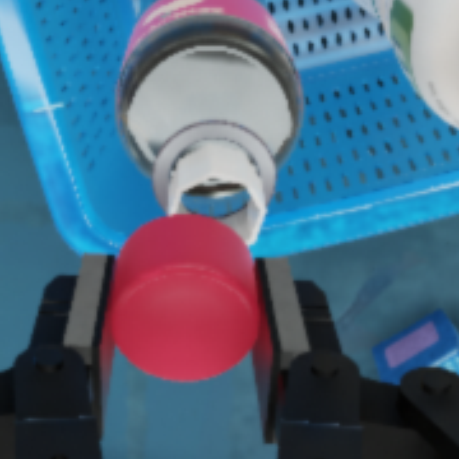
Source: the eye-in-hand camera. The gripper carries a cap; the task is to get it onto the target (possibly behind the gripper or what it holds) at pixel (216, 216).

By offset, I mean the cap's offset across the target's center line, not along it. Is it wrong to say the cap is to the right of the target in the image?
Yes
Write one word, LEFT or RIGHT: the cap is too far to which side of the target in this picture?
LEFT
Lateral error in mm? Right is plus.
-8 mm
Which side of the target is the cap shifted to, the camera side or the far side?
The camera side, 3 mm.
